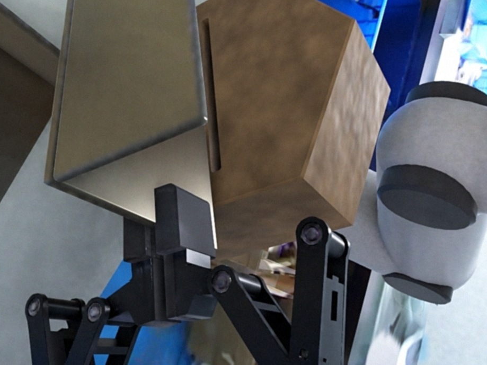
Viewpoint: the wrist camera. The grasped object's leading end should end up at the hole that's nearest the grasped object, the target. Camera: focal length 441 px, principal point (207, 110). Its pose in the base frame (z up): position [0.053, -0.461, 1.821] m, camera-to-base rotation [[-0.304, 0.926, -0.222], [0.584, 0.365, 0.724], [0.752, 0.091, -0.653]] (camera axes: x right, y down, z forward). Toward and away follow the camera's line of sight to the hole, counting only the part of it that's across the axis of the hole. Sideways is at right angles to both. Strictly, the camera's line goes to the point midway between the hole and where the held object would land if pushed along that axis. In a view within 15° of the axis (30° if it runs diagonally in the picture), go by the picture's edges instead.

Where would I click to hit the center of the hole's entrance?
(209, 85)

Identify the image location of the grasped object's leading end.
(204, 146)

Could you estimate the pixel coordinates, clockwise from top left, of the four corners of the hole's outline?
(200, 21), (208, 17), (221, 169), (211, 173)

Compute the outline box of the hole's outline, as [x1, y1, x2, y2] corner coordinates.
[200, 17, 221, 173]

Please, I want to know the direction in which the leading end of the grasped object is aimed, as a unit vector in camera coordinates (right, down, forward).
[0.52, 0.45, 0.73]

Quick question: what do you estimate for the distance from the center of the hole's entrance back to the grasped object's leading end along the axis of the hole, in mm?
2.0

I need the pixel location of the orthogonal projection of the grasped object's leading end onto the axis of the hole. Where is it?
(207, 82)

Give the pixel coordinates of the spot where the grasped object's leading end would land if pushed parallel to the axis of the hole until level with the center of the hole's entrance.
(207, 148)

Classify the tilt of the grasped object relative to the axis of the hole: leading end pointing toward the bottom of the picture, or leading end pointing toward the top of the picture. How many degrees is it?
0°

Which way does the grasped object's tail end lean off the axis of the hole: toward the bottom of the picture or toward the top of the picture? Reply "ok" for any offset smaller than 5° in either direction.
ok

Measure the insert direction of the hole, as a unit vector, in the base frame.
[0.13, 0.99, 0.00]

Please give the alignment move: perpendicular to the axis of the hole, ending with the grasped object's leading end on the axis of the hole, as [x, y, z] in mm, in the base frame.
[-27.1, 3.4, -12.3]

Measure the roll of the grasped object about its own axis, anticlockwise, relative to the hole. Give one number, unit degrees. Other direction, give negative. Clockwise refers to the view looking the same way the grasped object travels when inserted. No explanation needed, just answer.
0

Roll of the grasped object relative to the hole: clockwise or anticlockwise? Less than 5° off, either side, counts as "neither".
neither

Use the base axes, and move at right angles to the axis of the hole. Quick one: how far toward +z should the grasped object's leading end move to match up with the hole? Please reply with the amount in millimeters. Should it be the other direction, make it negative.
-12.3

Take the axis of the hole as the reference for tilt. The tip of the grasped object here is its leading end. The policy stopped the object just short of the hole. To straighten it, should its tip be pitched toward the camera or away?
Its tip should be pitched toward the camera.

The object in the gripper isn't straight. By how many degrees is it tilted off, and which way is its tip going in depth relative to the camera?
3°, tip away from the camera

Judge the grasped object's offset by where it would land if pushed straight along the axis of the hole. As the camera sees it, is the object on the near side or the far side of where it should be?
the near side
